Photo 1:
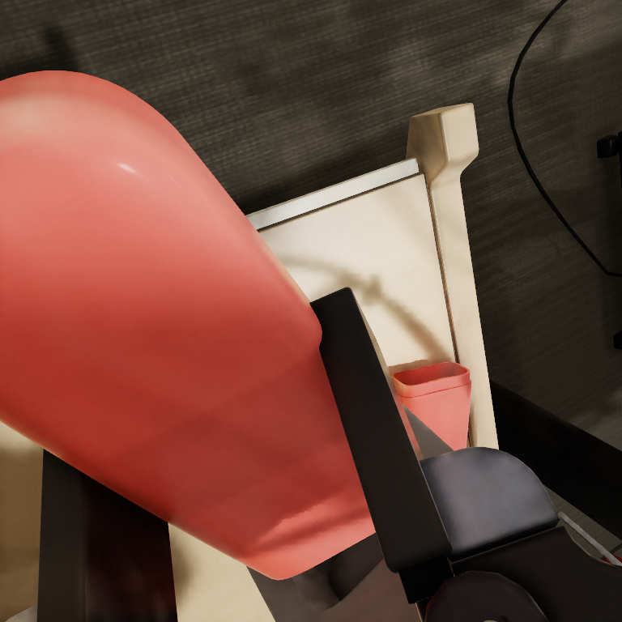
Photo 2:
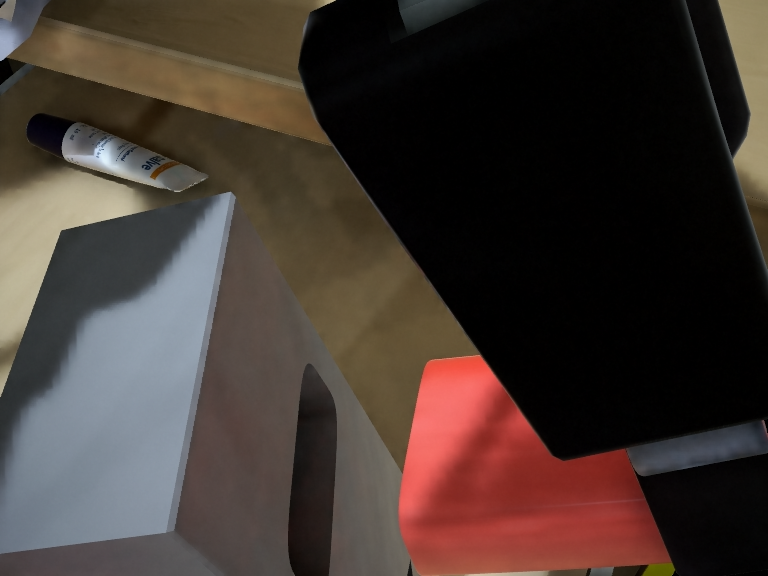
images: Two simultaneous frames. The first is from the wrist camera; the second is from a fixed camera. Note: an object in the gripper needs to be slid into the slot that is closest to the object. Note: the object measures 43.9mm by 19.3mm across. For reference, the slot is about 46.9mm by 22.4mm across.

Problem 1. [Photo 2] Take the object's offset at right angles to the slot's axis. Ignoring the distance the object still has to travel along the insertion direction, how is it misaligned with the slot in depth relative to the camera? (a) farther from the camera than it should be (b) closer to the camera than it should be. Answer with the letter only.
b
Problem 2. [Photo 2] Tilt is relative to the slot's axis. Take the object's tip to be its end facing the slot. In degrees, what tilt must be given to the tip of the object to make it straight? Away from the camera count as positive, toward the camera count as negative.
-3°
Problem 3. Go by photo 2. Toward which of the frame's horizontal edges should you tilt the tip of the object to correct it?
Toward the bottom edge
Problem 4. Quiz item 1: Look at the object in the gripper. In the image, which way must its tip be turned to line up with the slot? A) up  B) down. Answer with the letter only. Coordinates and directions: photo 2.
B
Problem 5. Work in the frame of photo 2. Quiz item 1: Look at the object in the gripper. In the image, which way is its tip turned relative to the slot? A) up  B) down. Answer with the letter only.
A
